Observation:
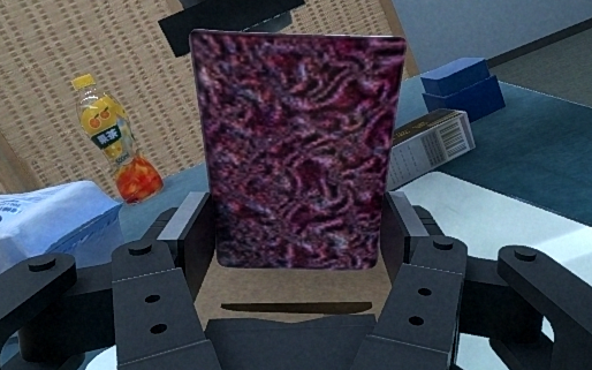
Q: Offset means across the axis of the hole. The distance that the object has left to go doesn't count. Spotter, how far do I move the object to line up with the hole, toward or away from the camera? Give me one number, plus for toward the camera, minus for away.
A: -8.7 mm
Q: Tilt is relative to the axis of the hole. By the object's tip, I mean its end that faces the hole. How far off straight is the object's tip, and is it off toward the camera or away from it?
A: 8°, away from the camera
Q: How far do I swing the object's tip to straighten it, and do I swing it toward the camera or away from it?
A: 8°, toward the camera
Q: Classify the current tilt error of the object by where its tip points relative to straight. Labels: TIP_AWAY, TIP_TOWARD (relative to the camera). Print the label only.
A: TIP_AWAY
